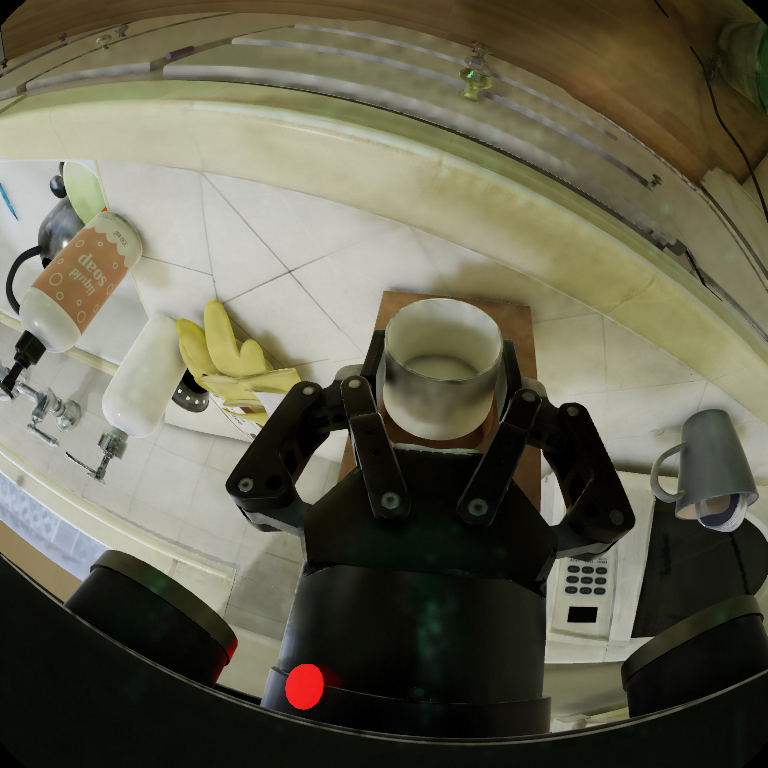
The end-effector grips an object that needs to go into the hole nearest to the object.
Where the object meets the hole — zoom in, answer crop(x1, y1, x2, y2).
crop(280, 310, 500, 530)
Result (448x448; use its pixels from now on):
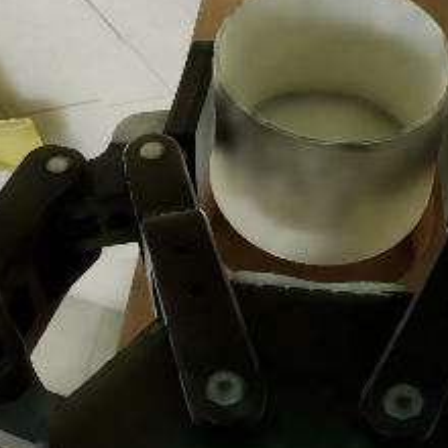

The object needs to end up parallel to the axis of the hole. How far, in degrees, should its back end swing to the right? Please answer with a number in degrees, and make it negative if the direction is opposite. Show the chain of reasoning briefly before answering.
Leading end at [320, 174]
50 mm back along its center line: [331, 63]
If it were straight, that would be at [334, 60]
The difference has a component of 2.4 px to the left
At about 4.45 px/mm, that's 2.4 / 4.45 = 0.5 mm
Its back end leans asin(0.5 / 50) = 1° that way, so its leading end points to the right
So: 1

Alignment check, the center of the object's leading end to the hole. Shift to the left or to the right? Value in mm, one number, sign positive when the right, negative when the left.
0.0

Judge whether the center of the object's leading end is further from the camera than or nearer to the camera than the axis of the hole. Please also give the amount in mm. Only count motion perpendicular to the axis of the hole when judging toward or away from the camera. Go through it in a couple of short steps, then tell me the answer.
Leading end at [320, 174], hole at [316, 200]
Gap along the axis ≈ 4.9 mm
Pushed straight in, it lands at [319, 183]
Its miss has a component of 17.3 px further from the camera
Scale that way ≈ 3.06 px/mm
Offset = 17.3 / 3.06 = 5.7 mm
So: 5.7 mm further

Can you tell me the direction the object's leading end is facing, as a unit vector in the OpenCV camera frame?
[0.07, 0.52, 0.85]

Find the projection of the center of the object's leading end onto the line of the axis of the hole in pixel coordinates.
[318, 191]

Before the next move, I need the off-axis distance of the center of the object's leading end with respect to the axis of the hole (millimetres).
5.7
